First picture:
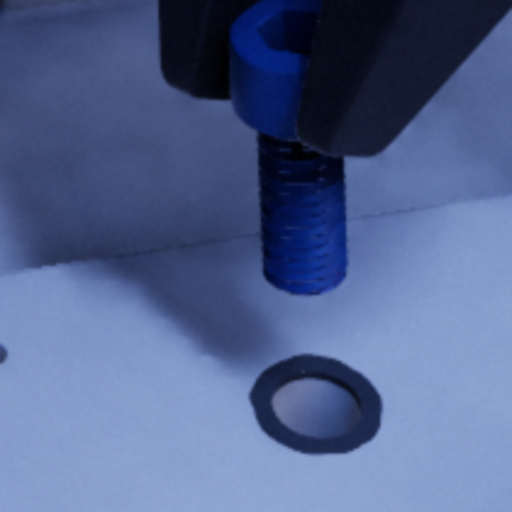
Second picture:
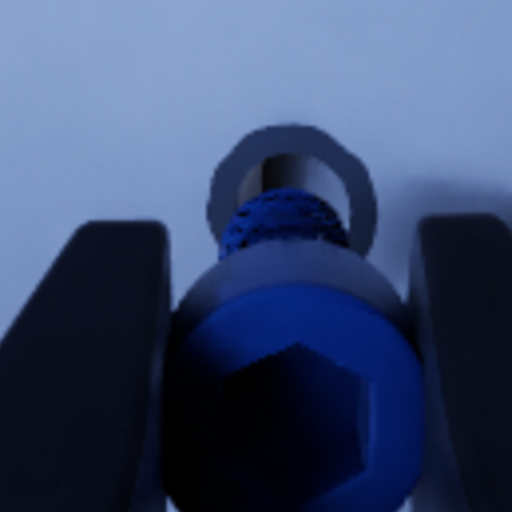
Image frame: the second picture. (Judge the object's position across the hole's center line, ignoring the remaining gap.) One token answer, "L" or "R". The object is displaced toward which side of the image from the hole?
R
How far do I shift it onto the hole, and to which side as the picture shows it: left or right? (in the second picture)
2.8 mm to the left
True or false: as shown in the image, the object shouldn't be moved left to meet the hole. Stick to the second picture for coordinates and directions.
False
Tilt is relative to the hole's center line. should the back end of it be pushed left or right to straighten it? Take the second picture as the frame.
left
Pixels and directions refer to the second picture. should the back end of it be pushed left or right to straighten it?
left
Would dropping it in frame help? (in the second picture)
Yes
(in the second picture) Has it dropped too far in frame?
No
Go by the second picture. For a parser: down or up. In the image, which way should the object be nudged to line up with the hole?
down
